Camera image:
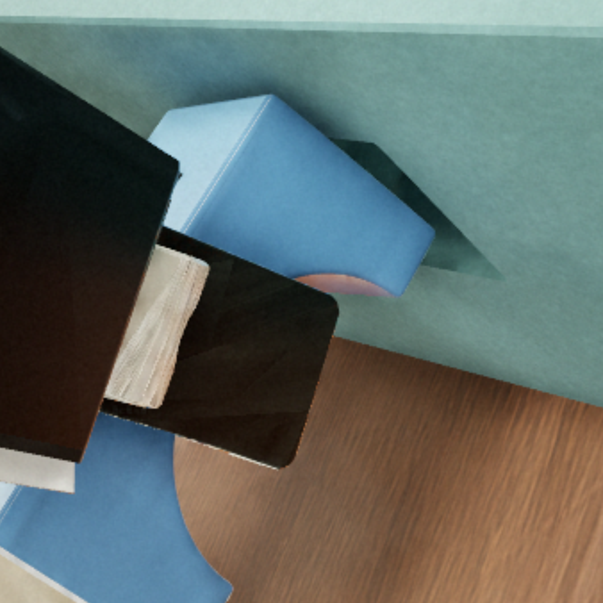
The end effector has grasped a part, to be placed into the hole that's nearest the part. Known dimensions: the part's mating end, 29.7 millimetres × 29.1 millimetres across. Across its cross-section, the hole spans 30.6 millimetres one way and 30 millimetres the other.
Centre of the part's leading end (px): (299, 167)
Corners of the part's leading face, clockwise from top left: (168, 106), (274, 89), (441, 231), (320, 231)
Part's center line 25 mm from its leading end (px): (201, 328)
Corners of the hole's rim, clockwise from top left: (225, 126), (376, 142), (509, 282), (355, 252)
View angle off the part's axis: 71.1 degrees
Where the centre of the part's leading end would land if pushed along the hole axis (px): (304, 158)
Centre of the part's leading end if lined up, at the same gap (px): (360, 211)

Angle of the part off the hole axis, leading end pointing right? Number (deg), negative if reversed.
-0.2

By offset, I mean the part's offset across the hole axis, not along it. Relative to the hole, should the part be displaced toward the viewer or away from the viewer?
Away from the viewer

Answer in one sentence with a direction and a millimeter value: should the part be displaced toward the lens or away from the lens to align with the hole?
It should be displaced 2.8 mm away from the lens.

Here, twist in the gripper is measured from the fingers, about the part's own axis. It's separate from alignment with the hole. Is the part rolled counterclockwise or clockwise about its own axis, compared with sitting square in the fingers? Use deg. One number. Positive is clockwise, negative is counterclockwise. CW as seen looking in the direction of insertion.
-11.0

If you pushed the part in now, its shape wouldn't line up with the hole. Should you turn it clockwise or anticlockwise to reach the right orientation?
Turn it clockwise.

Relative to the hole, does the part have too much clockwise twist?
No.

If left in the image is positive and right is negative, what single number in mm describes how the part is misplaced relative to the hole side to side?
+9.8 mm

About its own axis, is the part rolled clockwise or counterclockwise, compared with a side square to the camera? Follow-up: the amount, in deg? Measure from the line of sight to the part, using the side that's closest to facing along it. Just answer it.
24.6 degrees clockwise
